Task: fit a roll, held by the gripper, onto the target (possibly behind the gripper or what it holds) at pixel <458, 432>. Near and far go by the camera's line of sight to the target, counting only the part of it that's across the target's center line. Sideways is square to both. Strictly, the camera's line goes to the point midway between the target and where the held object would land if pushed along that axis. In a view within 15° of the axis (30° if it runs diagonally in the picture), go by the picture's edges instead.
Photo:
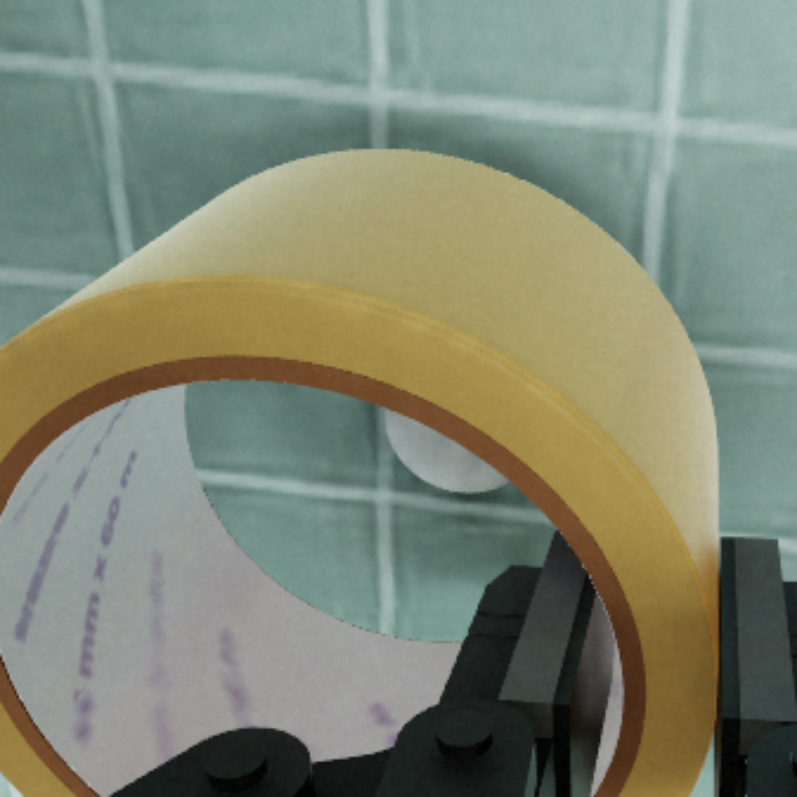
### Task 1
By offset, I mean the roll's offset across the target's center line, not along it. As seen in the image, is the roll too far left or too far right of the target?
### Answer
Too far left
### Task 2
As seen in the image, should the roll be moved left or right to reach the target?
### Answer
Right
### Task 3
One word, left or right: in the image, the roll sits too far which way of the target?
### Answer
left
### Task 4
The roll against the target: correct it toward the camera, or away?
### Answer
away
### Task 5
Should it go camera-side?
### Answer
No.
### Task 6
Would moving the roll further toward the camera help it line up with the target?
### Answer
No
